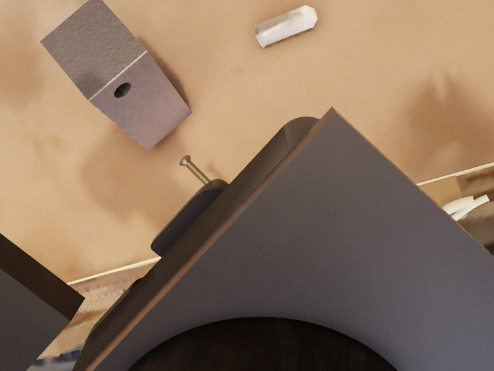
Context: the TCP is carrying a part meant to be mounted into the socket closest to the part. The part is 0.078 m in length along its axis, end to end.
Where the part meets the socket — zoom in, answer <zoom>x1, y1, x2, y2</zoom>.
<zoom>70, 50, 240, 220</zoom>
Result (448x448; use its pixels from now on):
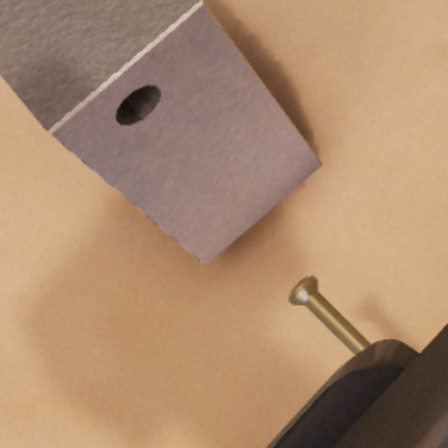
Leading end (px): (298, 285)
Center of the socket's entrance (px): (138, 105)
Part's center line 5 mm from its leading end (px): (325, 312)
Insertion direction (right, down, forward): [-0.64, -0.73, 0.26]
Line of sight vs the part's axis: 78°
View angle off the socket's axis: 60°
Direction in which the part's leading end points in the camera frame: [-0.71, -0.70, 0.10]
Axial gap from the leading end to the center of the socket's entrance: 34 mm
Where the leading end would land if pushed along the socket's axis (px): (148, 108)
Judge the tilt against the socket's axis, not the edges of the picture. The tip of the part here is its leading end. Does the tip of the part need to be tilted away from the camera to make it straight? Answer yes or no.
yes
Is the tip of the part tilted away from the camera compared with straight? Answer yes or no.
no
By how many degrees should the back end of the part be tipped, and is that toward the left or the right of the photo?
5°, toward the left.
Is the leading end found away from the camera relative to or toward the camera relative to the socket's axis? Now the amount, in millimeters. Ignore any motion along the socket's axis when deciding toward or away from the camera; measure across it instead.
Away, 2 mm
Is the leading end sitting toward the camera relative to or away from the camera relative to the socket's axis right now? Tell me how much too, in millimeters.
Away, 2 mm
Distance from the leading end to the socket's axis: 2 mm
